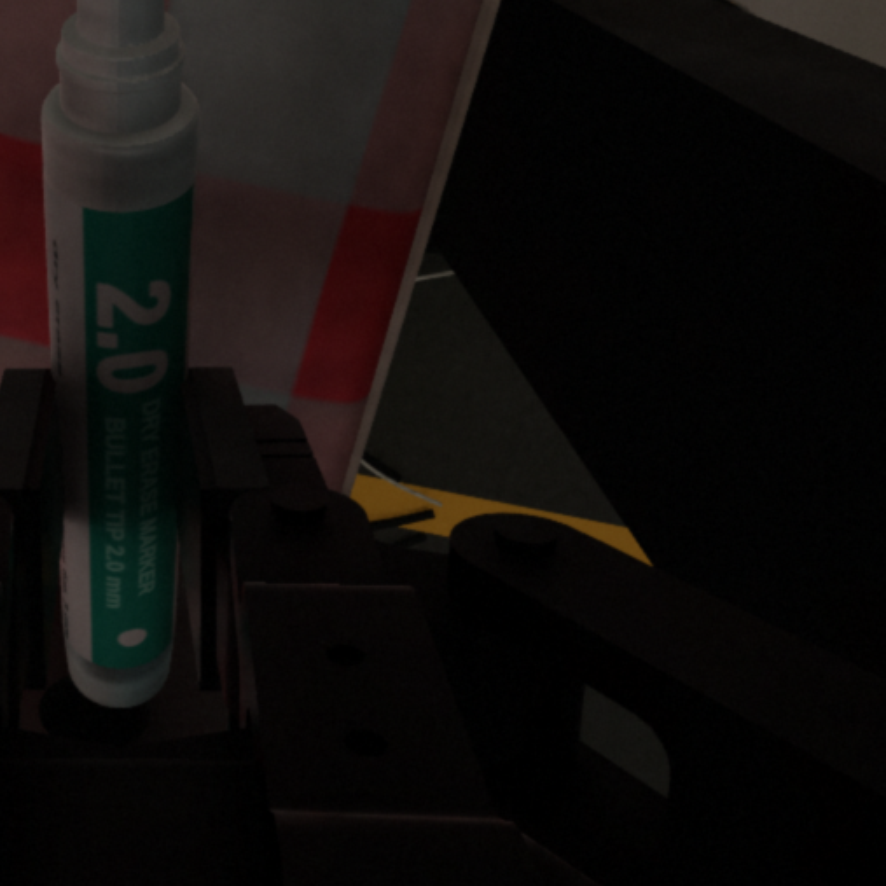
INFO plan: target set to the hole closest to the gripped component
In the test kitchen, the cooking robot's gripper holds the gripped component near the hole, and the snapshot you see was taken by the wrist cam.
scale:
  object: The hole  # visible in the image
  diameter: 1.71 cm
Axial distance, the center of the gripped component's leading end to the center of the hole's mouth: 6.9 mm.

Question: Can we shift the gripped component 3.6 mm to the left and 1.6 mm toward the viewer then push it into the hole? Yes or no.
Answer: No. Swing the gripped component's tail end 16.7 deg away from the viewer, pivoting on its leading end. Then make that move, and push it straight in.
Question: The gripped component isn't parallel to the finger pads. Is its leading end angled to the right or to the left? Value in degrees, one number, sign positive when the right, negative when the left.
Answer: -0.7
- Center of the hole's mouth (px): (94, 709)
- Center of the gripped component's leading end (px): (118, 666)
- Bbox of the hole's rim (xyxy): [38, 671, 151, 751]
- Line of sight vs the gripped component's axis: 33.2 deg
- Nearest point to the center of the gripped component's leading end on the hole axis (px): (94, 673)
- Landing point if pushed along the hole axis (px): (118, 702)
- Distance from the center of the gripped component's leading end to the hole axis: 3.9 mm
